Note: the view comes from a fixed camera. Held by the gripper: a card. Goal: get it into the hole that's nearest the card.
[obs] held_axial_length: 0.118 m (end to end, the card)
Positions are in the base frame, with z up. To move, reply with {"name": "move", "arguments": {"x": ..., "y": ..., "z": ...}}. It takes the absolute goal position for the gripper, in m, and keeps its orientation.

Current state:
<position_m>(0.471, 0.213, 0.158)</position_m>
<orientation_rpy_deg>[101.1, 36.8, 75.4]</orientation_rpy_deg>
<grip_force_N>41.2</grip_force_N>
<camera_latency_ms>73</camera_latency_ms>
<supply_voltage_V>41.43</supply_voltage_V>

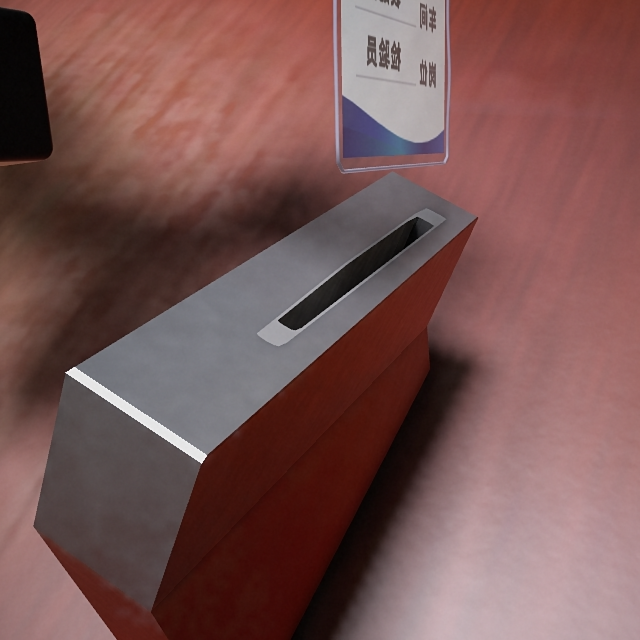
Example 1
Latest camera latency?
73 ms
